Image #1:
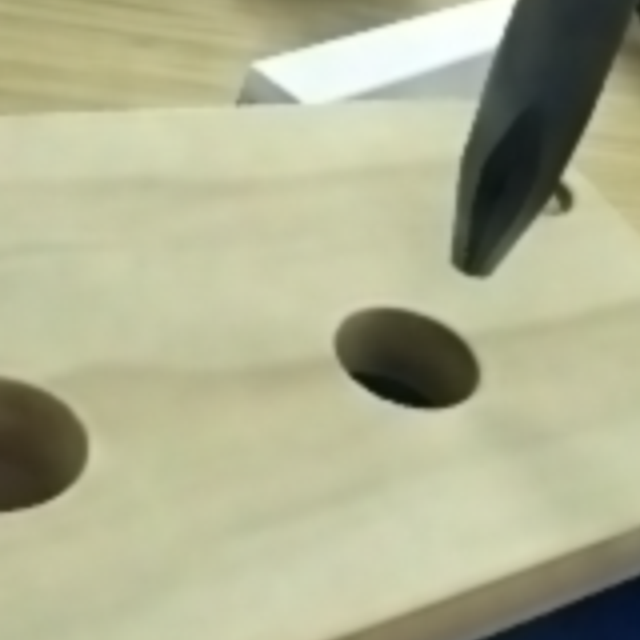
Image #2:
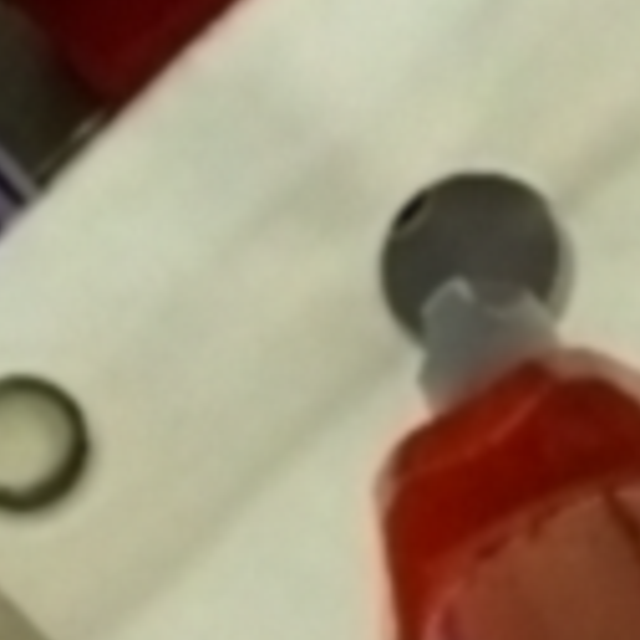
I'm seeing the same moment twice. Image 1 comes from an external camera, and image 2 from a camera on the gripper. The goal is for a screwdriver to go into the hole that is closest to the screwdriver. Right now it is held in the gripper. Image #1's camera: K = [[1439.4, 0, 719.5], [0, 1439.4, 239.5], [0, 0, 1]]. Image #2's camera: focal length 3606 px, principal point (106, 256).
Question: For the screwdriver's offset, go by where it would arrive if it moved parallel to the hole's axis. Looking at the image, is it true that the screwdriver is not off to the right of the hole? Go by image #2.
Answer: Yes

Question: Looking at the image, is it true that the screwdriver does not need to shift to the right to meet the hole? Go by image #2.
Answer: No

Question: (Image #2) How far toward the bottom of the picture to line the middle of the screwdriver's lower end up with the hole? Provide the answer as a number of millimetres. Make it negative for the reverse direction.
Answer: -1.3

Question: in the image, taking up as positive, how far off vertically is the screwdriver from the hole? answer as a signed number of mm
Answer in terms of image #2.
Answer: -1.3 mm

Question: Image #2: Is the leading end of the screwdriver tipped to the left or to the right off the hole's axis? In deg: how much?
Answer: 1.2° left

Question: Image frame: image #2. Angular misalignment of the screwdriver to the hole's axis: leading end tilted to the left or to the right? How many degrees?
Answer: 1.2° left

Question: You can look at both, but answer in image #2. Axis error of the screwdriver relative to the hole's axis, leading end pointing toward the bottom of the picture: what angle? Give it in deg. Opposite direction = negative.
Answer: -8.9

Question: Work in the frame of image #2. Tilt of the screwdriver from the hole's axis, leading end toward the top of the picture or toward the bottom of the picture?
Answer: up

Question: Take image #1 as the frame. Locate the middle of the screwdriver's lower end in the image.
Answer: (469, 269)

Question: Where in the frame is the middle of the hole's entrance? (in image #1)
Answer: (408, 355)

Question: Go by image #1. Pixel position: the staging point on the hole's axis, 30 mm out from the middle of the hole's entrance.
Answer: (515, 109)

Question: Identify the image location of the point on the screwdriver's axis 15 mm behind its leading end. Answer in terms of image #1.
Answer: (523, 133)

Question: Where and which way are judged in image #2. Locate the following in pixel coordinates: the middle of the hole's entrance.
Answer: (478, 268)

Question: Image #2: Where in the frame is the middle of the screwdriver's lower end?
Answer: (464, 303)

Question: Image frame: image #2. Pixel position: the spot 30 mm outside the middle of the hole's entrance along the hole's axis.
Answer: (524, 319)

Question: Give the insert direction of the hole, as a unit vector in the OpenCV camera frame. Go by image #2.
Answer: [0.00, -0.11, 0.99]

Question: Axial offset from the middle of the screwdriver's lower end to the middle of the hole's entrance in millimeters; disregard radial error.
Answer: 11.3 mm

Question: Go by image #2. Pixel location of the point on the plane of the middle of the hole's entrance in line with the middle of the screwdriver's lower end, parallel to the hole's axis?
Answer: (449, 285)

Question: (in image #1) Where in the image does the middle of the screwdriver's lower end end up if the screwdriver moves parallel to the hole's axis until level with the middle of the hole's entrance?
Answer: (431, 355)

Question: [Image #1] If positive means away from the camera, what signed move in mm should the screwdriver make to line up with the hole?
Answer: -1.5 mm
